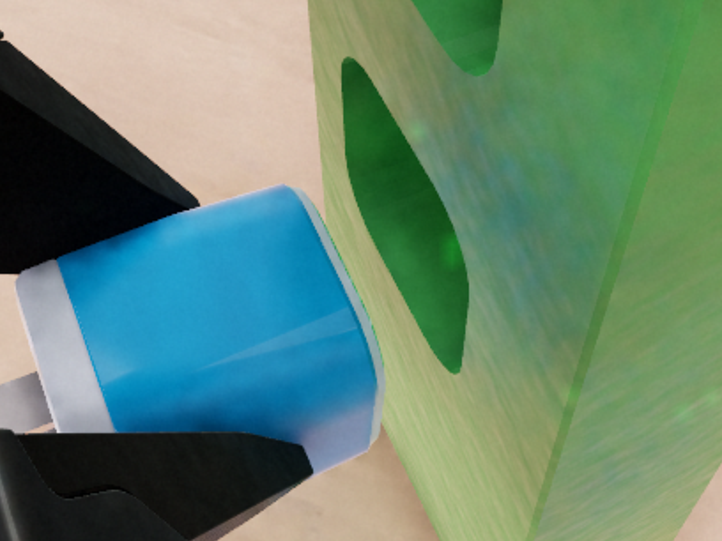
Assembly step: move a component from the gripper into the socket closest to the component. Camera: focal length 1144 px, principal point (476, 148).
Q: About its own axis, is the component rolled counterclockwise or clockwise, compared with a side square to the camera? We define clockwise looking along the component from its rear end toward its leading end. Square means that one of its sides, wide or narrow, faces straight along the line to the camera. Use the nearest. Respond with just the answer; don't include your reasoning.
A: counterclockwise
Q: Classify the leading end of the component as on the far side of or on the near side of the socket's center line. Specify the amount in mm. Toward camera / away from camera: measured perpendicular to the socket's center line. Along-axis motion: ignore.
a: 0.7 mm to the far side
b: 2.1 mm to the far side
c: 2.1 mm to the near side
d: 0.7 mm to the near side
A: b
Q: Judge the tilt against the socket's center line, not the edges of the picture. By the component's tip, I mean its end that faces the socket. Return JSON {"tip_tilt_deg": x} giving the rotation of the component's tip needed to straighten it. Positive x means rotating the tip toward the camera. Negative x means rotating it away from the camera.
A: {"tip_tilt_deg": 2.1}
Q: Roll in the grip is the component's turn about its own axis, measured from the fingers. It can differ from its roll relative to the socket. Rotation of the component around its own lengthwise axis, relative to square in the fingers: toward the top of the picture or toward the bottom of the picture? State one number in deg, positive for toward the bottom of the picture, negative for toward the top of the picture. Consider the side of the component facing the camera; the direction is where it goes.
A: -1.7
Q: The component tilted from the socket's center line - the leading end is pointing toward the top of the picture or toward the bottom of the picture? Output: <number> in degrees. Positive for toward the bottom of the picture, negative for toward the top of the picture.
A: +1.8
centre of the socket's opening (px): (400, 219)
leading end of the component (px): (342, 312)
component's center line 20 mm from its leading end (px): (185, 372)
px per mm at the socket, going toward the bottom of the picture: 8.0
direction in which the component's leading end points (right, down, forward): [0.89, -0.30, 0.35]
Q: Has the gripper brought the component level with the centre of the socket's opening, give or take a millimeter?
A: no
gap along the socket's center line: 10.7 mm
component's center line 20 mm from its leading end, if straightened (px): (186, 377)
